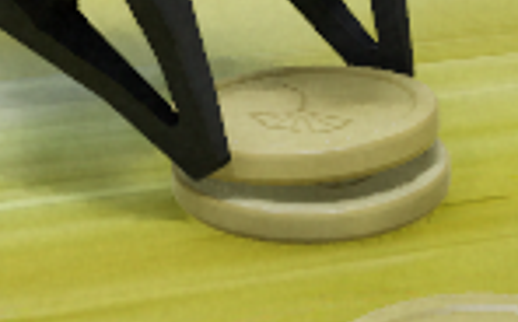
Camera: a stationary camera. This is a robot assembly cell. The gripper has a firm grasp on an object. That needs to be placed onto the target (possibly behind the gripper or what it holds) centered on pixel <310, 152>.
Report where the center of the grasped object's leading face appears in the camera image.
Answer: [302, 135]

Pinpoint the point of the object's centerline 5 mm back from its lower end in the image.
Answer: [301, 118]

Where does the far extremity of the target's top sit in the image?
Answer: [309, 103]

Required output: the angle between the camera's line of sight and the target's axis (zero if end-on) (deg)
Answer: 67°

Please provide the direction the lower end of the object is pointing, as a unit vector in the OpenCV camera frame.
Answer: [0.06, 0.98, 0.20]

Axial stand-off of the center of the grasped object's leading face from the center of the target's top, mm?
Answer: 3.1 mm

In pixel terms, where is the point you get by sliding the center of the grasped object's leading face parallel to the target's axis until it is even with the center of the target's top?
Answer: [302, 145]

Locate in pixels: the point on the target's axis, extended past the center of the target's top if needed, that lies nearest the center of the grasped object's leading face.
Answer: [310, 142]

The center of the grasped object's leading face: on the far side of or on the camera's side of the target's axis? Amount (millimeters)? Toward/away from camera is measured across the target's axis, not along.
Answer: Hard to tell from this view: somewhere between 2.0 mm to the camera's side and 9.0 mm to the far side. I'd look again from closer, or from another side.

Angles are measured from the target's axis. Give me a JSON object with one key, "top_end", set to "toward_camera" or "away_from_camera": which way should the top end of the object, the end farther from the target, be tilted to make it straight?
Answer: {"top_end": "toward_camera"}

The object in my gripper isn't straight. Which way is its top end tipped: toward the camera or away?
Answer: Away from the camera.

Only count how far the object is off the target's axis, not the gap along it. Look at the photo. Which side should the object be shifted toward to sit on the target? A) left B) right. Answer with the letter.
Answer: B
